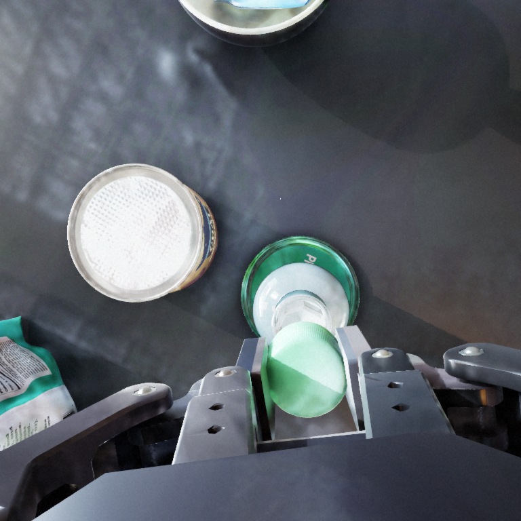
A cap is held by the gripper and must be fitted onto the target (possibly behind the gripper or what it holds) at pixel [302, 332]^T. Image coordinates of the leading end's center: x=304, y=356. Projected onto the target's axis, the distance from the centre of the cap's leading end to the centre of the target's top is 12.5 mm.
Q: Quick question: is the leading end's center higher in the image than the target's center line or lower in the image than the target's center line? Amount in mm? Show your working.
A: Leading end at x=304, y=356, target at x=302, y=332
Gap along the axis ≈ 12.5 mm
Pushed straight on, it lands at x=303, y=349
Its miss has a component of 16.1 px down in the image
Scale that way ≈ 2.67 px/mm
Offset = 16.1 / 2.67 = 6.0 mm
=> lower, 6.0 mm
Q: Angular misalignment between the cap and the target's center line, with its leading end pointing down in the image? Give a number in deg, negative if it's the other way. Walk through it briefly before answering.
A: Leading end at x=304, y=356
20 mm back along its center line: x=306, y=375
If it were straight, that would be at x=305, y=371
The difference has a component of 4.3 px down in the image
At about 3.3 px/mm, that's 4.3 / 3.3 = 1.3 mm
Its back end leans asin(1.3 / 20) = 4° that way, so its leading end points up in the image
=> -4
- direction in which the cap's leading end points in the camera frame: [0.07, -0.08, 0.99]
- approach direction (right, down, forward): [0.08, -0.01, 1.00]
